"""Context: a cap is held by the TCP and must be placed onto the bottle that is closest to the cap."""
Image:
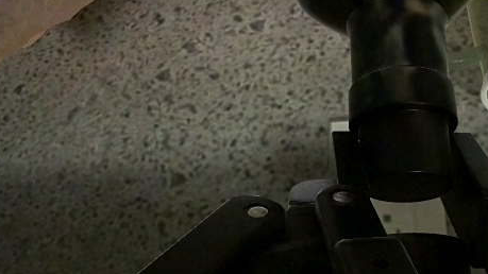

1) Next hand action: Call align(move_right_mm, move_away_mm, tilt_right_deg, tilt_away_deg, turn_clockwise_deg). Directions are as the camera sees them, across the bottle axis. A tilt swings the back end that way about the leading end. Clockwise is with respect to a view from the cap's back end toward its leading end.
align(0.3, -5.4, 0, -2, 0)
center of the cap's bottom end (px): [408, 245]
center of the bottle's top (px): [406, 189]
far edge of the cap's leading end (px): [409, 256]
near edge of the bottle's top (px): [405, 172]
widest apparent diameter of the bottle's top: 94 px
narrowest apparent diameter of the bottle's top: 31 px
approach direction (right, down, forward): [0.03, -0.89, 0.45]
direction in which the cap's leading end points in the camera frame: [0.02, -0.90, 0.43]
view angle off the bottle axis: 71°
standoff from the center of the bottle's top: 13.7 mm
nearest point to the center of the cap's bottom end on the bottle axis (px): [409, 239]
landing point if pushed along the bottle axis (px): [405, 195]
